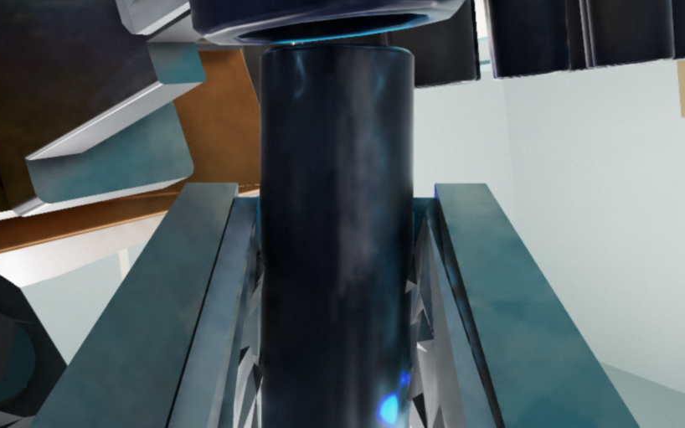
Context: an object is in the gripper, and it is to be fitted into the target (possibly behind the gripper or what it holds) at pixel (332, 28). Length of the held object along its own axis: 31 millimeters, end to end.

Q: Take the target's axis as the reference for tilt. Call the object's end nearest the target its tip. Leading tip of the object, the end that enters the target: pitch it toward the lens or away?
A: Toward the lens
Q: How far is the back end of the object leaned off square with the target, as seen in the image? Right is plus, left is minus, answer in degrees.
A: -7°
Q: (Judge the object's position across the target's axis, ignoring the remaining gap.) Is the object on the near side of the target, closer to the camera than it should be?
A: No
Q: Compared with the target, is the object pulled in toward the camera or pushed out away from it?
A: Pushed out
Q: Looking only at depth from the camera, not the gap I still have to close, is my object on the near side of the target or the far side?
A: It's on the far side.
